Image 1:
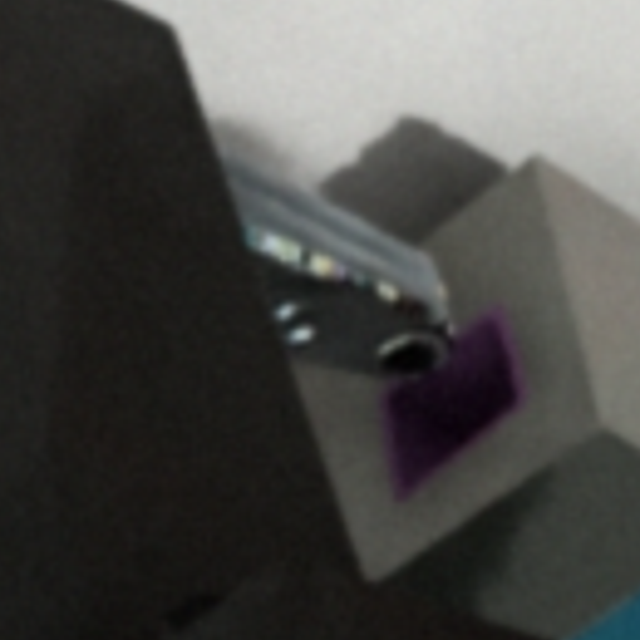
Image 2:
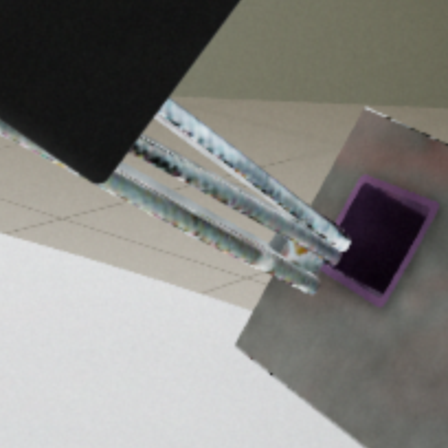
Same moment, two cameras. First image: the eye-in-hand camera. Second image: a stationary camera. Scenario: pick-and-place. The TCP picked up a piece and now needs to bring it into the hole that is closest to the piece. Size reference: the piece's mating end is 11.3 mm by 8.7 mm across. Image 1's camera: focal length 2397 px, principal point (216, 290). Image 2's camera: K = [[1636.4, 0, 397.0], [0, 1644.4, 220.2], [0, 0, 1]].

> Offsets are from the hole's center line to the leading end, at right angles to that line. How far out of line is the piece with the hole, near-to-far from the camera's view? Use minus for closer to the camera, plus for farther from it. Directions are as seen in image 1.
+2.9 mm

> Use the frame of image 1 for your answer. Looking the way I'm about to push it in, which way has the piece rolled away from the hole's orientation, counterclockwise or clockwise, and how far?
Clockwise, 4°.

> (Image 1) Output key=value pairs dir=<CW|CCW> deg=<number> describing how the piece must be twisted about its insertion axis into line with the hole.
dir=CCW deg=4

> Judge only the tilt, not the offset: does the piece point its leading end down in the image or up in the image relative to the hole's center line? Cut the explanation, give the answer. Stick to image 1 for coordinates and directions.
up

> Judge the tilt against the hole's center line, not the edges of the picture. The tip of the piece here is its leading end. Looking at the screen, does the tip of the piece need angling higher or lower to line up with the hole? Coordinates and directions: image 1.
Lower

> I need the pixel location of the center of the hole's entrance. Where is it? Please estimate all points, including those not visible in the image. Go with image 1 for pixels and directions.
(450, 402)

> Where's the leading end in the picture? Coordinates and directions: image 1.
(436, 336)

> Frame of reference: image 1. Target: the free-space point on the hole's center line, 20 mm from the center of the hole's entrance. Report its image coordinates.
(274, 301)

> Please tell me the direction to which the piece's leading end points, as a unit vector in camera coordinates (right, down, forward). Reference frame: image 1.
[0.78, 0.32, 0.54]

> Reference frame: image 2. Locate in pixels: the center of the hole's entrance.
(374, 235)

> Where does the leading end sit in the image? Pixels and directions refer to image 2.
(328, 261)

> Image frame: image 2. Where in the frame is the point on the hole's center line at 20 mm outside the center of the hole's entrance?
(228, 156)

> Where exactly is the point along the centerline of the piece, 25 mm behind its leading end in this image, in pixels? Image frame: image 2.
(155, 152)

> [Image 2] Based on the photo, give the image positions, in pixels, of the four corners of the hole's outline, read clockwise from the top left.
(366, 175), (431, 209), (382, 300), (320, 261)

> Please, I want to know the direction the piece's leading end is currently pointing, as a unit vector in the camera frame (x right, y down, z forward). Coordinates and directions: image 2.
[0.63, 0.43, 0.65]

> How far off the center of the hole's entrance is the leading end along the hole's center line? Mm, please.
2.5 mm

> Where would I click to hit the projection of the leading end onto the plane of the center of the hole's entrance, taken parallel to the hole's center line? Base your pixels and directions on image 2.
(345, 269)

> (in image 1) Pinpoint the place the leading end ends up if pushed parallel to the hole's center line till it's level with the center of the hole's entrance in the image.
(456, 348)

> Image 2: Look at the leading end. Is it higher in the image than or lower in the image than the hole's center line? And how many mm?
lower, 4.6 mm

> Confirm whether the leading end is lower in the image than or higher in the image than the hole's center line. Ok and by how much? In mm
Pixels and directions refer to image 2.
lower, 4.6 mm

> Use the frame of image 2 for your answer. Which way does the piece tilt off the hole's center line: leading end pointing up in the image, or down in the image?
down

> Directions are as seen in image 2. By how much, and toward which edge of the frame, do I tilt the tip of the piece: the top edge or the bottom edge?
4° toward the top edge
